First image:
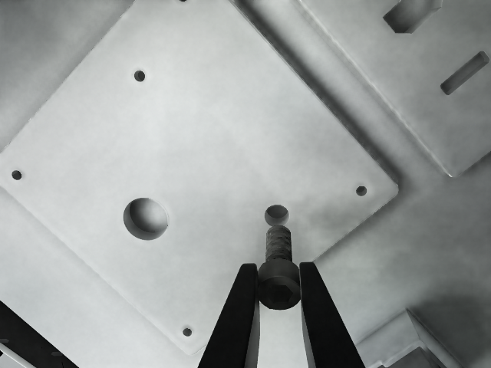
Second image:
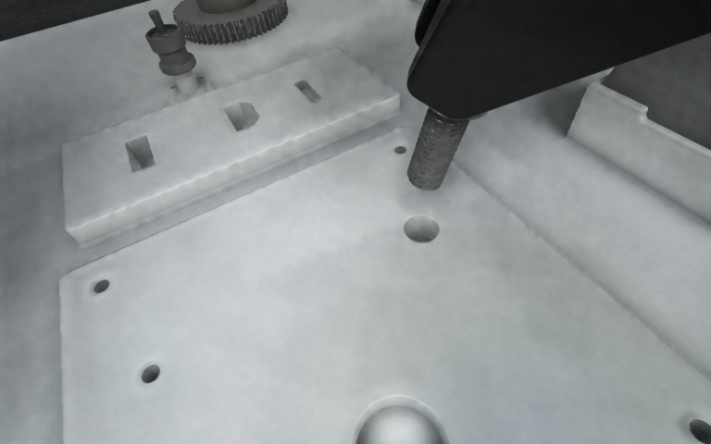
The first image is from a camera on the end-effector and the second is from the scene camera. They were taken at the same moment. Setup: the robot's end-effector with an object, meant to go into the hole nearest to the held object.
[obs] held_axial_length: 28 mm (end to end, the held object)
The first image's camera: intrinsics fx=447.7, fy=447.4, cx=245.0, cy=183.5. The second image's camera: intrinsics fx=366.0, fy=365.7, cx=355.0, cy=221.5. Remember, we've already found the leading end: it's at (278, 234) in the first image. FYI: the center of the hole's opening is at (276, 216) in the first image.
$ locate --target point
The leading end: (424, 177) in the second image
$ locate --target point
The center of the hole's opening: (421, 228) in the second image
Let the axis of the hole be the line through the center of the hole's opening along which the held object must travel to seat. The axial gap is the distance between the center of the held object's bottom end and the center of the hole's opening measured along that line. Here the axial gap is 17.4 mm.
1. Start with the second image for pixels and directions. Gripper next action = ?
Tilt the object's tail end 12 degrees left, pivoting on its leading end. Shift the object 1 mm to the near side. Then slide it straight in.
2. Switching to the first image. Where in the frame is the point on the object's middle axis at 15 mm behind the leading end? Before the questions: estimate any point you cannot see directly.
(278, 263)
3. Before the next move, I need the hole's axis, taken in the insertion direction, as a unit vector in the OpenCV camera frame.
[0.07, -0.29, 0.95]
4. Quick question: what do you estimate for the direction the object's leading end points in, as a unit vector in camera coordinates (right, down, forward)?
[0.06, -0.49, 0.87]
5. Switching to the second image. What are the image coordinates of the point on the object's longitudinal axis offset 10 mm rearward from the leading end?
(437, 143)
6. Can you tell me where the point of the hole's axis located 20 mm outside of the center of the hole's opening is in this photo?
(425, 171)
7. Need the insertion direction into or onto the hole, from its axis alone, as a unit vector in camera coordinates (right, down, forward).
[0.09, 0.63, 0.77]
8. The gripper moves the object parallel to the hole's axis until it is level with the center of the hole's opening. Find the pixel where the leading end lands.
(420, 226)
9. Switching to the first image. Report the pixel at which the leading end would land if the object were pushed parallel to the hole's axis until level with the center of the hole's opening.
(278, 215)
